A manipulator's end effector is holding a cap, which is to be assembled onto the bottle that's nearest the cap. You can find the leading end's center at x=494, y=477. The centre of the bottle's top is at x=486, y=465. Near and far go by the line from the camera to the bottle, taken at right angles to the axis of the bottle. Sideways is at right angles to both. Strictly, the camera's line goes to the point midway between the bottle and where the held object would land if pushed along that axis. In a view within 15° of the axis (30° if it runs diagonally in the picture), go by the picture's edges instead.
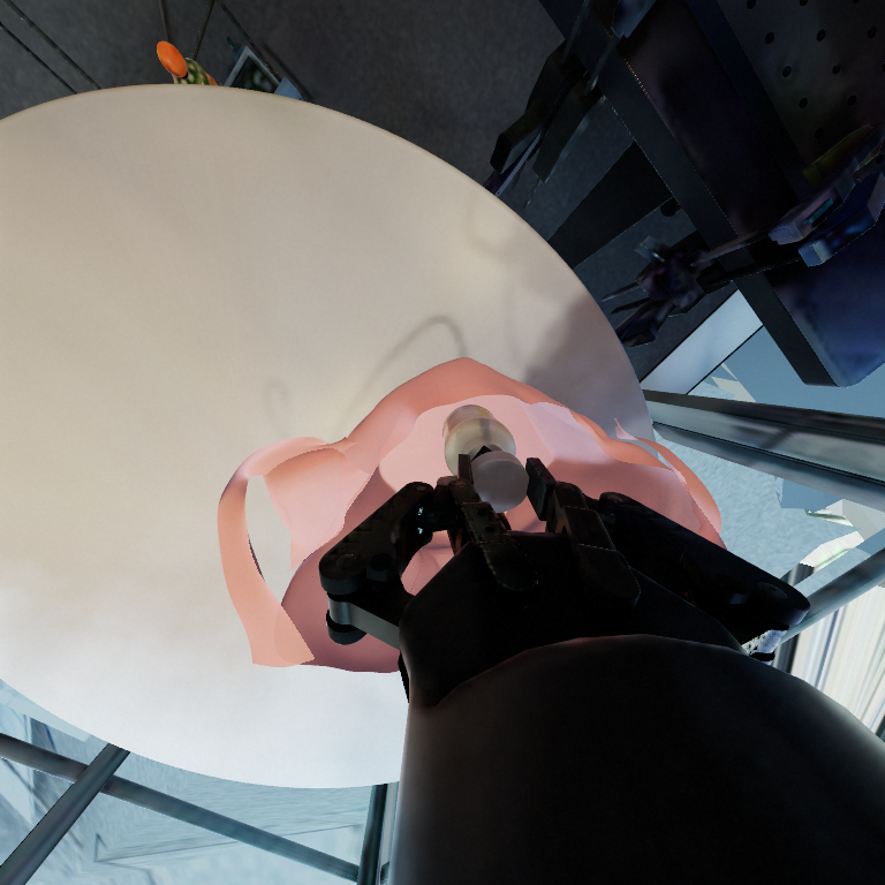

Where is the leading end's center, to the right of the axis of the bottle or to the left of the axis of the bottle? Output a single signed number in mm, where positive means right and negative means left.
1
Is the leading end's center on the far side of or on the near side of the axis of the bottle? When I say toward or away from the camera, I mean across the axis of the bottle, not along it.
Far side
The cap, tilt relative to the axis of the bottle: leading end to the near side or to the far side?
Near side
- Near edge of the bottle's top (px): x=476, y=446
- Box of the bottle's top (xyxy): [463, 444, 508, 485]
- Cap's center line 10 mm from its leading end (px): x=497, y=486
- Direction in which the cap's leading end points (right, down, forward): [-0.03, -0.42, 0.91]
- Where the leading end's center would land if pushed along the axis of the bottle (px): x=491, y=472
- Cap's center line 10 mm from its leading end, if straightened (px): x=497, y=484
